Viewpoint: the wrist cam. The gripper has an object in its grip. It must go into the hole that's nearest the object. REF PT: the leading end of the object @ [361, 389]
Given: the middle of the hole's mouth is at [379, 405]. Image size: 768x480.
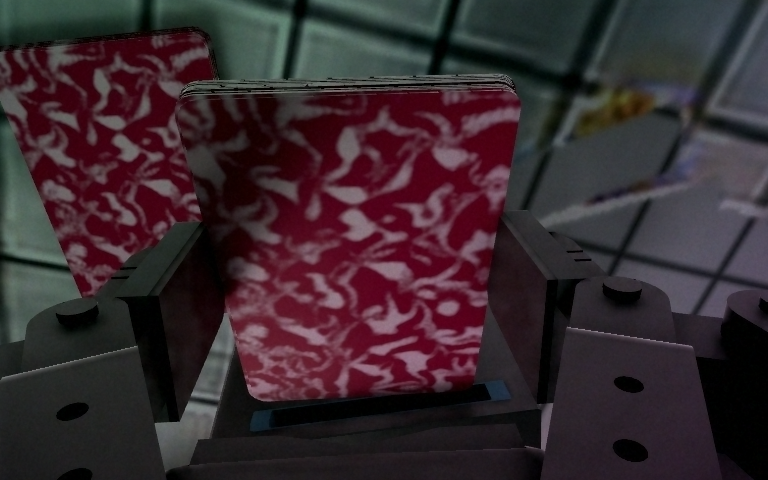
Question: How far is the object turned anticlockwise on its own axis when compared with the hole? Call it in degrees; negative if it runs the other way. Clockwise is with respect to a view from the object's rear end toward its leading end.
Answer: 0

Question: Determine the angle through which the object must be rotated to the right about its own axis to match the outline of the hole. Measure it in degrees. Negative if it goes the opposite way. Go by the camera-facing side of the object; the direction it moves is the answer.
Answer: 0

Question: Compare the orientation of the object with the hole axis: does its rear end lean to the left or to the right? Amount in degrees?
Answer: right, 5°

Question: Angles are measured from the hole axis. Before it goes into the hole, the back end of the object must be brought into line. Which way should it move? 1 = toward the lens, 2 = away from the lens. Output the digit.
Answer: 2

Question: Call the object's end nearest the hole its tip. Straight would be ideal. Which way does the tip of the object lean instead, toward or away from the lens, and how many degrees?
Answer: Away from the lens, 14°

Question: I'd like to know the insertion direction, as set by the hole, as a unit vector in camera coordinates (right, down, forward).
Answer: [0.12, 0.86, 0.49]

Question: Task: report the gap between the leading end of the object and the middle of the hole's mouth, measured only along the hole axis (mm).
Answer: 6 mm

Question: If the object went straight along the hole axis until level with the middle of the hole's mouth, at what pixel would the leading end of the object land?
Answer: [365, 406]

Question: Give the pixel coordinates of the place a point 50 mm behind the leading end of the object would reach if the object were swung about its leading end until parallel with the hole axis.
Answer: [330, 224]

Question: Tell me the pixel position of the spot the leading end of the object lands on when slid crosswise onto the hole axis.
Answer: [376, 387]
